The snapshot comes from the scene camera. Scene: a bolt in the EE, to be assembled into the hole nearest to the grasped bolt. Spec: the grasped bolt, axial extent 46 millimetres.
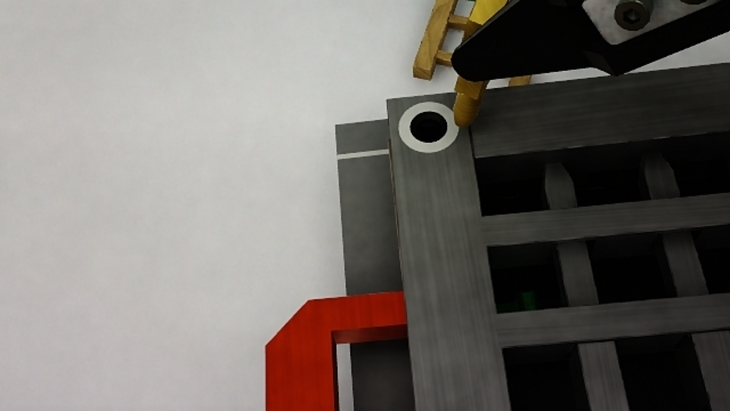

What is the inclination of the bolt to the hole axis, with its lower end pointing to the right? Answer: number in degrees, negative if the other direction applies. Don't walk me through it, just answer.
-12.1
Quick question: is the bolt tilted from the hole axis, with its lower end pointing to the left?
Yes
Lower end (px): (461, 123)
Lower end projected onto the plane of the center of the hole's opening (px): (461, 130)
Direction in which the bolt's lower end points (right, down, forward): [-0.13, 0.63, 0.76]
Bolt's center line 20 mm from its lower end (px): (481, 59)
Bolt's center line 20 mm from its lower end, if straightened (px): (463, 73)
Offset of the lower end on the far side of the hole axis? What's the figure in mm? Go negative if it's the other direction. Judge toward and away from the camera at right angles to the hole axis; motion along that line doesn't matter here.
-1
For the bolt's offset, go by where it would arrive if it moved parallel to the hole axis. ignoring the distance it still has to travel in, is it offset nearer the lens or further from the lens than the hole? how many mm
nearer the lens, 1 mm
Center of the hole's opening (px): (428, 126)
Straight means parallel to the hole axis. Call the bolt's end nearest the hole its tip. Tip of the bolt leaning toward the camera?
Yes
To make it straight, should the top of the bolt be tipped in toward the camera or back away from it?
It should be tipped 12.6 degrees in toward the camera.
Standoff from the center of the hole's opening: 3 mm
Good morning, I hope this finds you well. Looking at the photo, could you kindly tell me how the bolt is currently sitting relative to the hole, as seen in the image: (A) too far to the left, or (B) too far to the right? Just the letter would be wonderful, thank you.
B
